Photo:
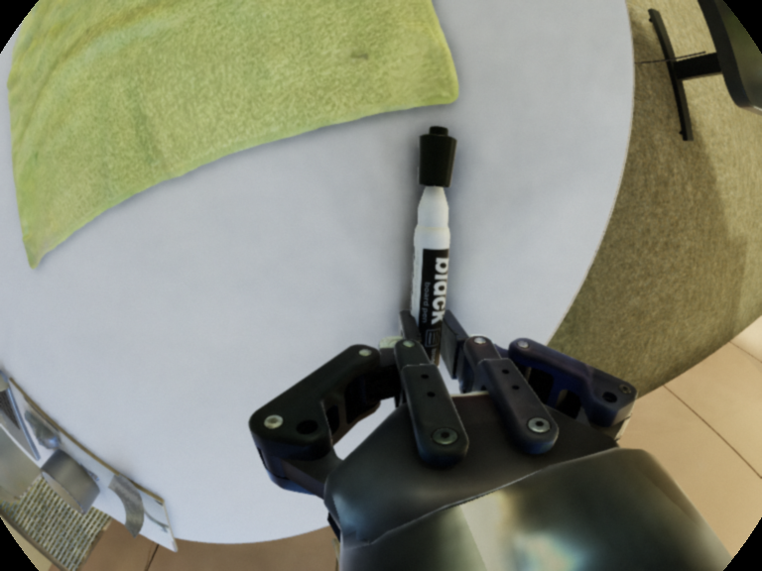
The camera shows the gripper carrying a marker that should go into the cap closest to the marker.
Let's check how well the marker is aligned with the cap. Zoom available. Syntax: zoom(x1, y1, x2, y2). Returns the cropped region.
zoom(370, 160, 510, 300)
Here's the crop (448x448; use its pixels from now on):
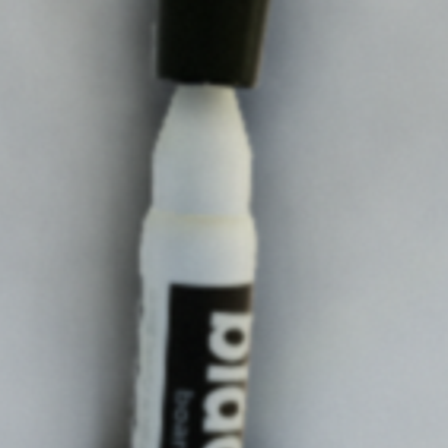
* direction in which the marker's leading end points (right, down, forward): [0.02, -0.95, -0.30]
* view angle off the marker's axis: 88°

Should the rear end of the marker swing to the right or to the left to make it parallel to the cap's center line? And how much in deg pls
3° left
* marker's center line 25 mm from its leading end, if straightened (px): [188, 251]
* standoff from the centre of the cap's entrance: 1 mm
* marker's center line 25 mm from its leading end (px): [198, 252]
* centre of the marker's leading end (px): [205, 86]
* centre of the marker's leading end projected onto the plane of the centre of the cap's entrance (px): [205, 81]
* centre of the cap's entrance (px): [205, 80]
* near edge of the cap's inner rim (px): [205, 79]
